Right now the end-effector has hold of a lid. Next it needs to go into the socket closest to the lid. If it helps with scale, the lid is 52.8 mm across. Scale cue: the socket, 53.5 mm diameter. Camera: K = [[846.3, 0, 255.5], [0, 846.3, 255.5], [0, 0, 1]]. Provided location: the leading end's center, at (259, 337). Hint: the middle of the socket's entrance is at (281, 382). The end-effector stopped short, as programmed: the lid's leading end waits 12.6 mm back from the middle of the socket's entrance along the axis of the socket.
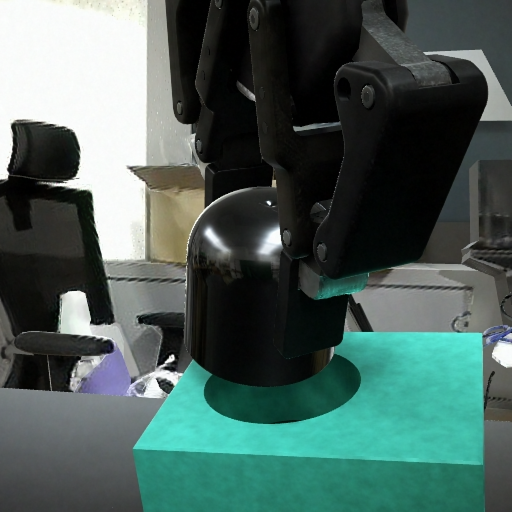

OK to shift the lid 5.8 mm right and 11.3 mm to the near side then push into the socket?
No. Swing the lid's tail end 9 deg left and 13 deg to the far side, pivoting on its leading end. Then make that move, and push it straight in.
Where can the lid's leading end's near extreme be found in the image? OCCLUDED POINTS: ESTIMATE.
(261, 387)
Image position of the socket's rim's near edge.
(287, 423)
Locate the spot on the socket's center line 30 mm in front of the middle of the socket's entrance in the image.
(273, 301)
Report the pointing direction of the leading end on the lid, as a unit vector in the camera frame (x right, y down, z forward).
[-0.06, 0.85, 0.53]
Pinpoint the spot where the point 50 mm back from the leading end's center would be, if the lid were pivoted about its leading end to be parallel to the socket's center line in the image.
(243, 198)
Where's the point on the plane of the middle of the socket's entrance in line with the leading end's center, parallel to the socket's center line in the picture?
(263, 369)
